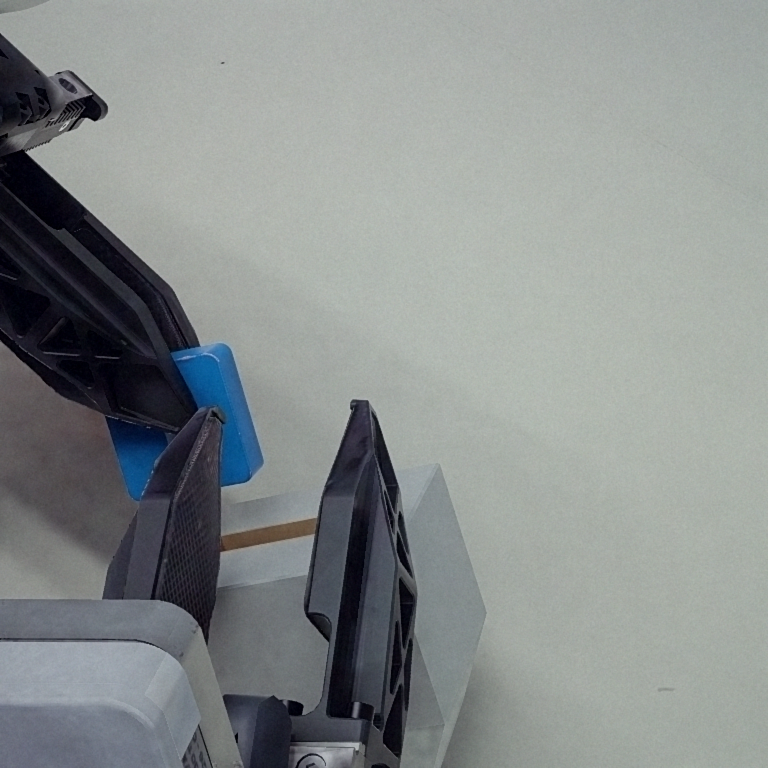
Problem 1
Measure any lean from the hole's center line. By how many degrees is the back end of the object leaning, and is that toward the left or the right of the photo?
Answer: 3°, toward the right.
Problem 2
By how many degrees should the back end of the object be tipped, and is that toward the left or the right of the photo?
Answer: 3°, toward the left.
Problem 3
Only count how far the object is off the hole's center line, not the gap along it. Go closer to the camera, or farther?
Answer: Closer.
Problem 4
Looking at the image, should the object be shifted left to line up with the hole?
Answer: No
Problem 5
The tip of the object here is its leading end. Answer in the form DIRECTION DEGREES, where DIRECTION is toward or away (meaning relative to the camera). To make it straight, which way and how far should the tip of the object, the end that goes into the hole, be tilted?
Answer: away 3
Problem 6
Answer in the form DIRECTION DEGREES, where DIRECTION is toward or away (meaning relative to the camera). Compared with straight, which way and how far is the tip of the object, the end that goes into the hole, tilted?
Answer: toward 3
